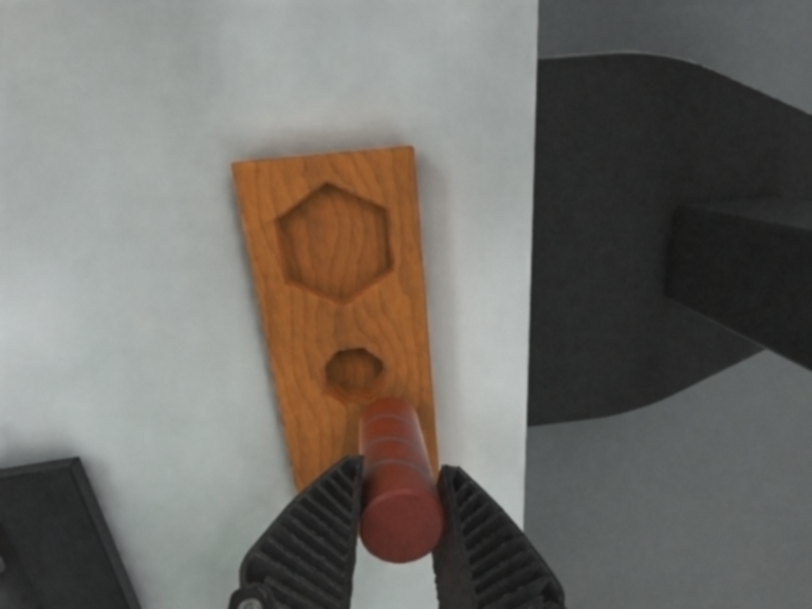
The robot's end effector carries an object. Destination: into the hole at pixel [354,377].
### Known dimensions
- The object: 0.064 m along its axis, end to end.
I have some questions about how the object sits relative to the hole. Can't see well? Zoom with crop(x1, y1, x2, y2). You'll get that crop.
crop(170, 270, 480, 580)
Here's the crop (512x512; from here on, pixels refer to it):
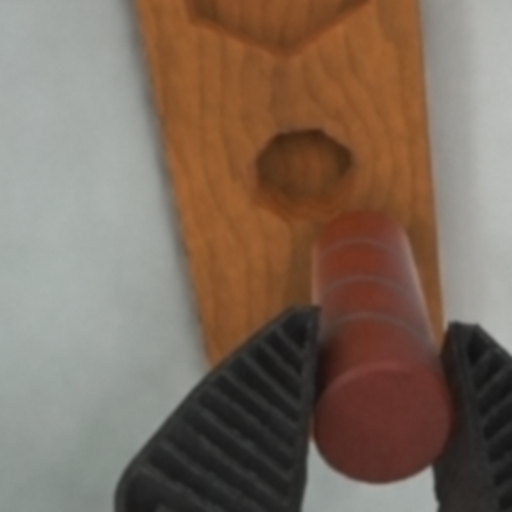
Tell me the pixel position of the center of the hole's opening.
(304, 177)
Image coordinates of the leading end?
(360, 252)
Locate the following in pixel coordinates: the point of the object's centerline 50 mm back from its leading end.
(377, 376)
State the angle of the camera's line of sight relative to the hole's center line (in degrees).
27°
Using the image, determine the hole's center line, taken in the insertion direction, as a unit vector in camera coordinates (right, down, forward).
[-0.11, -0.32, 0.94]
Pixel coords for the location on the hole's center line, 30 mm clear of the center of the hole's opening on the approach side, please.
(305, 240)
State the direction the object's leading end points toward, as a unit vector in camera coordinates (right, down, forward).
[-0.10, -0.21, 0.97]
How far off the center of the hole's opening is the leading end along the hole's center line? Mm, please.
12.6 mm
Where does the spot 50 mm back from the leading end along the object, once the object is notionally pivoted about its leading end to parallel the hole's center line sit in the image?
(382, 400)
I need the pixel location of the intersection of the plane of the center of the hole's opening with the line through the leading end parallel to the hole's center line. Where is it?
(357, 226)
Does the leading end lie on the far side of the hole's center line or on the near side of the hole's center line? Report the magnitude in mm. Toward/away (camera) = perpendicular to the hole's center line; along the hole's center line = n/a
far side, 15.8 mm
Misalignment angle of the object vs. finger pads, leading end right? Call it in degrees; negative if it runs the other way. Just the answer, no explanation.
0
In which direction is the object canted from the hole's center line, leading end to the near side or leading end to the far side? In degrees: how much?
far side, 6°
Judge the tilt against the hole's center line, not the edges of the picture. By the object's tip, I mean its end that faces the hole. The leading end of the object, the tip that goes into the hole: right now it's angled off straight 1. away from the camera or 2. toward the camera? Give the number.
1
